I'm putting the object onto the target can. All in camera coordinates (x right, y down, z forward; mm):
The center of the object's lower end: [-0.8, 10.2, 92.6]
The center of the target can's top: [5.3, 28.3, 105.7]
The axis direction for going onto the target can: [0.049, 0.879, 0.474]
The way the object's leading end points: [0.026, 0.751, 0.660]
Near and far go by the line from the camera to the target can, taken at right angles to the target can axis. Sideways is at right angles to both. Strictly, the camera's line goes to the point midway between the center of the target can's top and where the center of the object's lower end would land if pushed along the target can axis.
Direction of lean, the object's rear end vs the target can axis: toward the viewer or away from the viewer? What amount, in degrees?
13° toward
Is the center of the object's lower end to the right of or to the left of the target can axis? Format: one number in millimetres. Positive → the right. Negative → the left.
-5.1
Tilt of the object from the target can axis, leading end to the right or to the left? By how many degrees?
1° left
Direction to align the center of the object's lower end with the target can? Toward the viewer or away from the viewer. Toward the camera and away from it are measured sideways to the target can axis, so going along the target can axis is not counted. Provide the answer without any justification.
away
